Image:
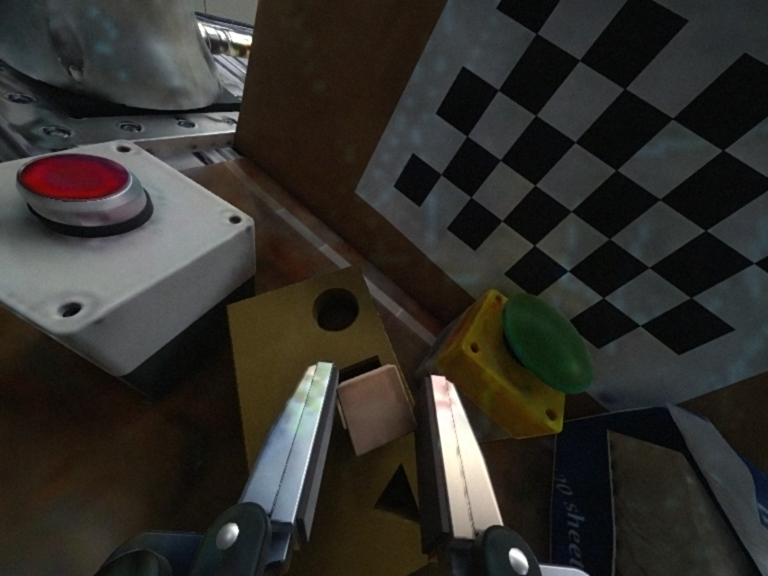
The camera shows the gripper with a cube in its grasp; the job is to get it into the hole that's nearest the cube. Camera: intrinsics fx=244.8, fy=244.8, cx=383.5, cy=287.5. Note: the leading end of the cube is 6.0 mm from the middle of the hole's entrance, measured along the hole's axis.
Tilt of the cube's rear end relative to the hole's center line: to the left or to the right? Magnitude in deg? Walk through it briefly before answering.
Leading end at (373, 399)
10 mm back along its center line: (375, 403)
If it were straight, that would be at (373, 398)
The difference has a component of 1.9 px to the right
At about 2.99 px/mm, that's 1.9 / 2.99 = 0.6 mm
Its rear end leans asin(0.6 / 10) = 3° that way, so its leading end points to the left
Answer: 3° right

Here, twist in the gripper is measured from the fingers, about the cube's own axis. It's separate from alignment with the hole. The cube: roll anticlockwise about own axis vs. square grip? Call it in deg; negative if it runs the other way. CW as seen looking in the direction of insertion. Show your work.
Across its leading end, its midline runs from (348, 409) to (397, 389)
Square in the fingers, that would run from (347, 396) to (399, 401)
So it's rolled about 26° anticlockwise
Answer: 26

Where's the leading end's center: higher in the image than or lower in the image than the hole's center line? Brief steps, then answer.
Leading end at (373, 399), hole at (362, 389)
Gap along the axis ≈ 6.0 mm
Pushed straight in, it lands at (373, 399)
Its miss has a component of 9.5 px toward the bottom of the picture
Scale that way ≈ 2.74 px/mm
Offset = 9.5 / 2.74 = 3.5 mm
Answer: Lower

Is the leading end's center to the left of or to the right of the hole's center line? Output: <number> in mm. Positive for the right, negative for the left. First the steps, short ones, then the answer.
Leading end at (373, 399), hole at (362, 389)
Gap along the axis ≈ 6.0 mm
Pushed straight in, it lands at (373, 399)
Its miss has a component of 12.0 px to the right
Scale that way ≈ 2.52 px/mm
Offset = 12.0 / 2.52 = 4.8 mm
Answer: 4.8

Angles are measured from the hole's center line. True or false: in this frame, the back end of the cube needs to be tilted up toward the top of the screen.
True

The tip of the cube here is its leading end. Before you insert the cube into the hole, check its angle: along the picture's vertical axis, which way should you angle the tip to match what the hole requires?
Down

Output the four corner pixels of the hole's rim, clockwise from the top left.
(328, 374), (377, 354), (397, 406), (344, 430)

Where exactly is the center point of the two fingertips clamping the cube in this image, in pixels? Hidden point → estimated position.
(379, 380)

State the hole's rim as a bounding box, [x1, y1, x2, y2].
[328, 354, 397, 430]

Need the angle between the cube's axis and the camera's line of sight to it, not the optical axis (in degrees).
8

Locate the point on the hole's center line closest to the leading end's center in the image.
(361, 389)
